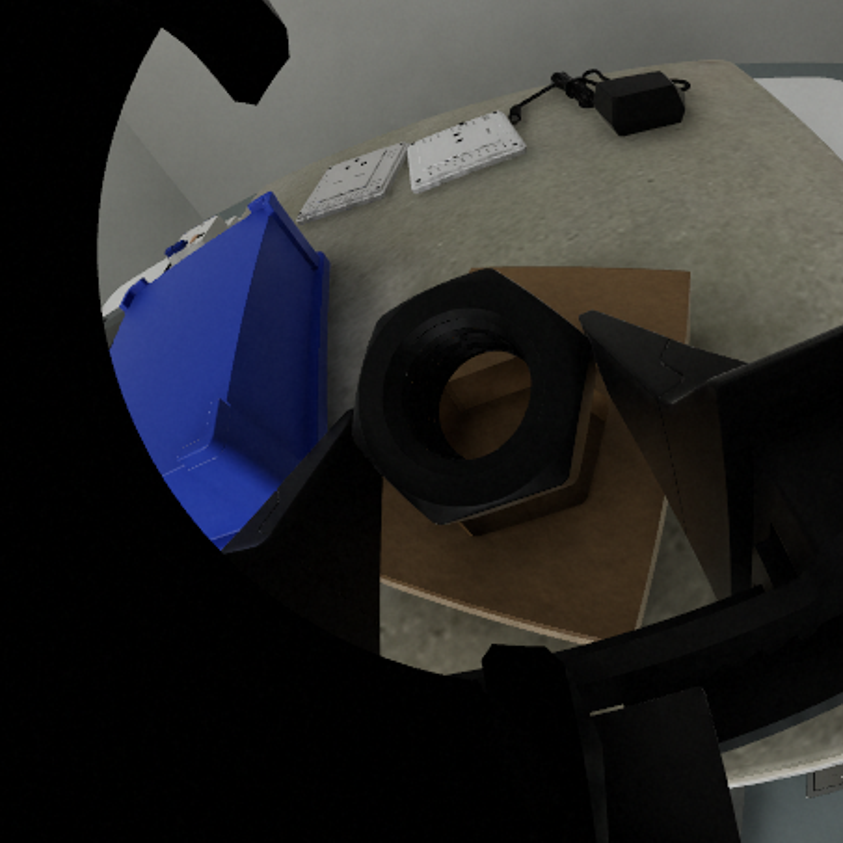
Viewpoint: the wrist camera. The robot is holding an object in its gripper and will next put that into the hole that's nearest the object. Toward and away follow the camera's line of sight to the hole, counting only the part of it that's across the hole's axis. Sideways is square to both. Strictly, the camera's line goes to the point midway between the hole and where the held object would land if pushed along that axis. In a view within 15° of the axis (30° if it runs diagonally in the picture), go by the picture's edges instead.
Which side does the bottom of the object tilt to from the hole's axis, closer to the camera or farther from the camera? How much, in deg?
22° farther
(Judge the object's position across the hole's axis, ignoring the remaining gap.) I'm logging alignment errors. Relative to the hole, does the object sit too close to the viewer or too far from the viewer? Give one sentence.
It sits too far from the viewer.
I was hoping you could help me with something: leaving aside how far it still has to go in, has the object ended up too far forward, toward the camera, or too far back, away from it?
back
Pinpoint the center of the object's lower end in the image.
(493, 409)
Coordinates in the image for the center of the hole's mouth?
(507, 435)
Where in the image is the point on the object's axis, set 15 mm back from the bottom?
(478, 400)
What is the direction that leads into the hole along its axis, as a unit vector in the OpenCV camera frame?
[0.32, 0.52, 0.79]
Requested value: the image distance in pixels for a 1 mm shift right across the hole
3.3
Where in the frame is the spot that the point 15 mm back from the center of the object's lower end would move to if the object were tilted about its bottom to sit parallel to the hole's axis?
(476, 378)
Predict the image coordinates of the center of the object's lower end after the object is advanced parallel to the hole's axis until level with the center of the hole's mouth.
(506, 432)
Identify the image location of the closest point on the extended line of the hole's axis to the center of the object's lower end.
(493, 412)
